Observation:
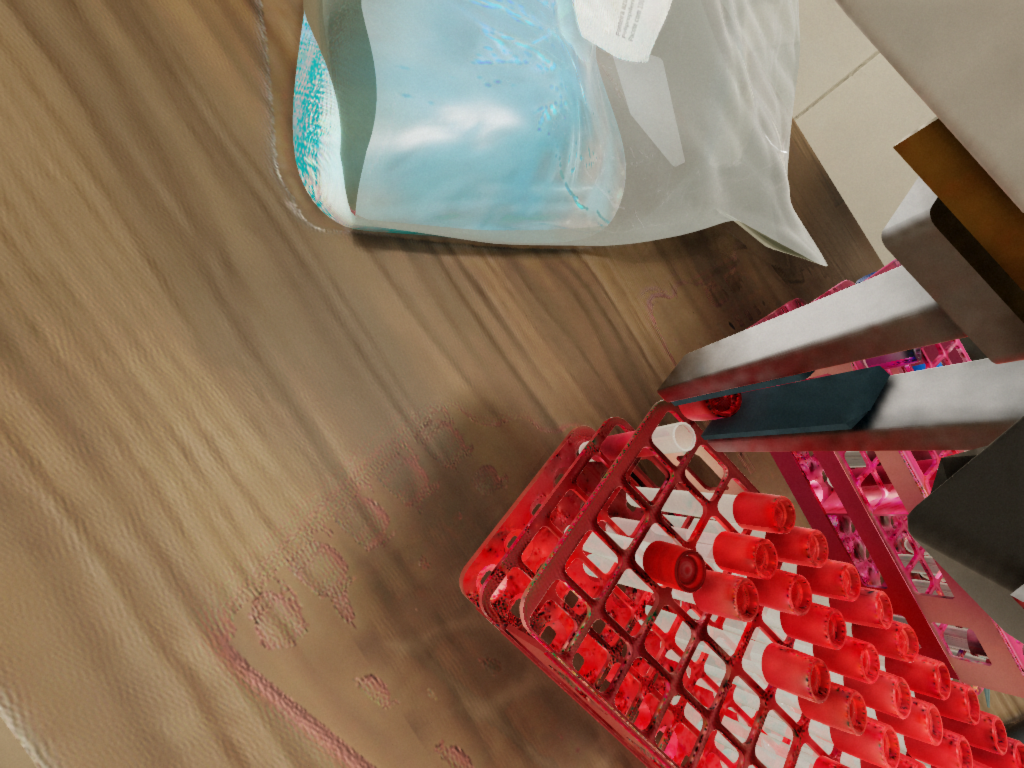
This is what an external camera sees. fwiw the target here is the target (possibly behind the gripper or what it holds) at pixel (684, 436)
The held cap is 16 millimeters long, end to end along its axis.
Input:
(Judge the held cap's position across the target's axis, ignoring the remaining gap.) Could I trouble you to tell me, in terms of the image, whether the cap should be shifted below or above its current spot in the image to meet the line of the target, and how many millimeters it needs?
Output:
Below, 12.0 mm

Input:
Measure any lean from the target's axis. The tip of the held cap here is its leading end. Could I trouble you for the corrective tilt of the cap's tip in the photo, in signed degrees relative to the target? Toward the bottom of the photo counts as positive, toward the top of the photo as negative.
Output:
+4°

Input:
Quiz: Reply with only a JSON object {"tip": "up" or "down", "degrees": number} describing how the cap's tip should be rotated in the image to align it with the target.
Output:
{"tip": "down", "degrees": 4}

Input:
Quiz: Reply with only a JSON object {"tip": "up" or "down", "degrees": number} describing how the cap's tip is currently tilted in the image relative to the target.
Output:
{"tip": "up", "degrees": 4}

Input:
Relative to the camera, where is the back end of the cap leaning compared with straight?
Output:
Toward the camera

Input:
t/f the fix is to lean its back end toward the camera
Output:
false
